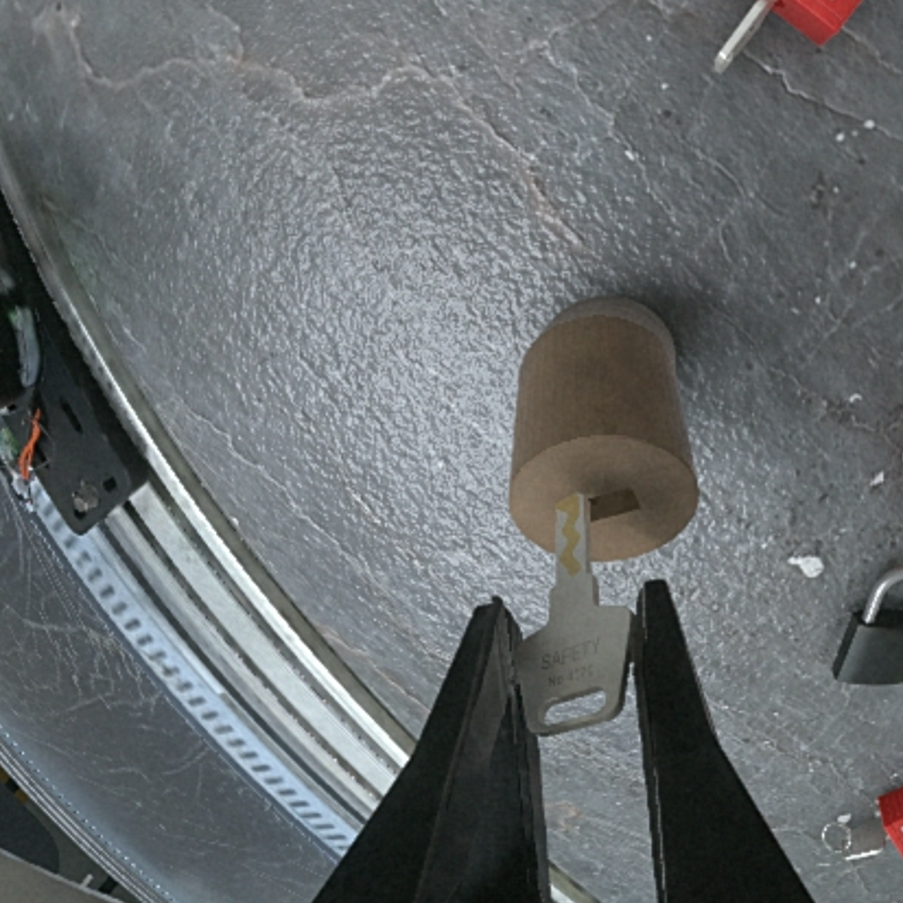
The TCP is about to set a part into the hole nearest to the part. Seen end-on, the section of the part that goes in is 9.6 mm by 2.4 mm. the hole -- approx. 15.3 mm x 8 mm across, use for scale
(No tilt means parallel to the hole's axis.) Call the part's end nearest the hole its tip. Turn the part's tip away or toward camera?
toward

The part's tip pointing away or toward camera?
away

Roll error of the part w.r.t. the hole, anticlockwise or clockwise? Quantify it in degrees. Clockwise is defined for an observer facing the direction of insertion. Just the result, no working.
anticlockwise, 11°

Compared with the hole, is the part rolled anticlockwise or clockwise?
anticlockwise

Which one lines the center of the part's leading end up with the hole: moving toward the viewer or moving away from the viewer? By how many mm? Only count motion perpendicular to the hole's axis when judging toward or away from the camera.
away, 9.5 mm

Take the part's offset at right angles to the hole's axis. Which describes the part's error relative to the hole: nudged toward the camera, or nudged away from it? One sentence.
It's nudged toward the camera.

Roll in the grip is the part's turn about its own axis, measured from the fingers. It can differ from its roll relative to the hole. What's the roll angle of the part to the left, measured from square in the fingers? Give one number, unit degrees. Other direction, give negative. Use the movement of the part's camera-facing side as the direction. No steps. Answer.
17

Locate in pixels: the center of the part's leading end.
(572, 498)

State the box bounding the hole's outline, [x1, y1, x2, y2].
[566, 487, 641, 525]

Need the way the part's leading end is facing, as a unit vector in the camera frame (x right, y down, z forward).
[0.01, -0.56, 0.83]

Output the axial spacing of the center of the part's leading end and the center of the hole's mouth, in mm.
5.6 mm

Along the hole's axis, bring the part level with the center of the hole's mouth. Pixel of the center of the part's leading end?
(571, 479)
